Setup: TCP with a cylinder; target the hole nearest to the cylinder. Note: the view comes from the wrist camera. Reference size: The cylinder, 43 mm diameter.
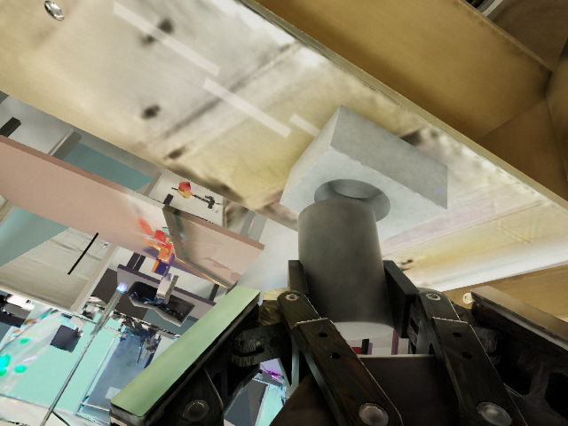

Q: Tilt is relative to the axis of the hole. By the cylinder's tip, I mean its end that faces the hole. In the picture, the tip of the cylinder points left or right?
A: left
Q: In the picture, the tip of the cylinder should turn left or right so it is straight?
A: right
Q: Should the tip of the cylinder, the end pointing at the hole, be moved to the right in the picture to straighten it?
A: Yes
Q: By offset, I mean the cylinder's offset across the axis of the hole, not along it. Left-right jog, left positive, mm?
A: -7 mm
